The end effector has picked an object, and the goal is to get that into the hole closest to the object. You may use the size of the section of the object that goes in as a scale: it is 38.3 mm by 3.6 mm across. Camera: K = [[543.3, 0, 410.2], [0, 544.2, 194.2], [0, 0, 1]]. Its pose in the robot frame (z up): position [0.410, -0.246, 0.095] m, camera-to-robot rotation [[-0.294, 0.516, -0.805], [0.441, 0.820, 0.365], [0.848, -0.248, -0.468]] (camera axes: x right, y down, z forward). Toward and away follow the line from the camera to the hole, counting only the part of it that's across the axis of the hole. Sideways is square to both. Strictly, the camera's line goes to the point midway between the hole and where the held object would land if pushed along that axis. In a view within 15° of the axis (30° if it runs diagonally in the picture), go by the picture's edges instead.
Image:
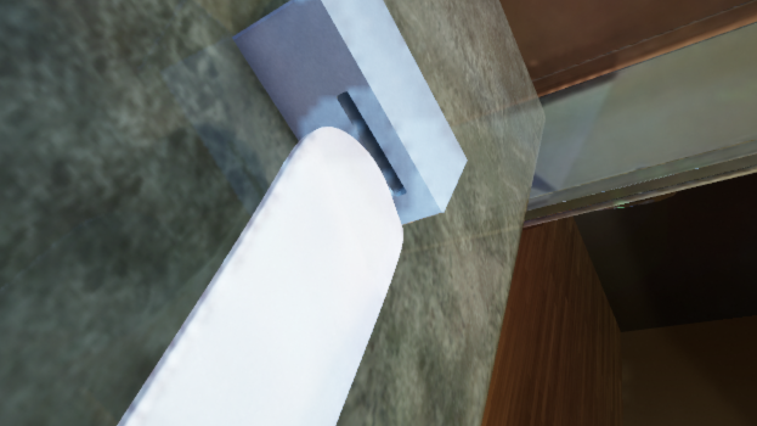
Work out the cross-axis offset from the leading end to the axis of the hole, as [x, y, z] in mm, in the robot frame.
[0.0, 4.3, -15.2]
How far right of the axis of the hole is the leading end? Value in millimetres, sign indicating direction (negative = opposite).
3.5
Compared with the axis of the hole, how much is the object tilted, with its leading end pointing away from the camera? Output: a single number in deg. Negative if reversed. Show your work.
If it were straight, the object would be seen about 36° from end-on
It's seen about 29° from end-on
Its back end leans 36 - 29 = 7° towards the camera, so its leading end points away from the camera
Answer: 7
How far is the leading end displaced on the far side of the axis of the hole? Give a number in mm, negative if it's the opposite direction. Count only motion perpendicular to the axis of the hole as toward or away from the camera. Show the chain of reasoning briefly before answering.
Leading end at (372, 166), hole at (372, 146)
Gap along the axis ≈ 30.2 mm
Pushed straight in, it lands at (406, 120)
Its miss has a component of 40.8 px towards the camera
Scale that way ≈ 2.64 px/mm
Offset = 40.8 / 2.64 = 15.5 mm
Answer: -15.5
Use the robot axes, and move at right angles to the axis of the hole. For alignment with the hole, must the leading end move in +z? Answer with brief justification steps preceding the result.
Move right ≈ -3.5 mm, along [0.00, 0.88, 0.47]
Move away from the camera ≈ 15.4 mm, along [0.00, 0.47, -0.88]
z: -3.5 × 0.47 + 15.4 × -0.88 = -15.2 mm
Answer: no
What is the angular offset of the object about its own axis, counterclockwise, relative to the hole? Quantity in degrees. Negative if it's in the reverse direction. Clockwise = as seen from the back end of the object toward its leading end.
1
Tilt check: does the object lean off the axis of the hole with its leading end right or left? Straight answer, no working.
left
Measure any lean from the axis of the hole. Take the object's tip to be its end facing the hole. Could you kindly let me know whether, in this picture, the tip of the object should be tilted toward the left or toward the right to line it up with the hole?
The tip should be tilted toward the right.
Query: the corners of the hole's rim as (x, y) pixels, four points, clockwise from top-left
(335, 96), (347, 90), (407, 193), (395, 197)
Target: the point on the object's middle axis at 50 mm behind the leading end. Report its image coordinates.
(311, 282)
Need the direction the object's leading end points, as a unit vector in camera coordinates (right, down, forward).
[0.17, -0.48, 0.86]
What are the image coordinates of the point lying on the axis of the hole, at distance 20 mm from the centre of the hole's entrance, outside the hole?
(349, 176)
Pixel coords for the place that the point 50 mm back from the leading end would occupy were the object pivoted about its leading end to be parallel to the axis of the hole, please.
(281, 288)
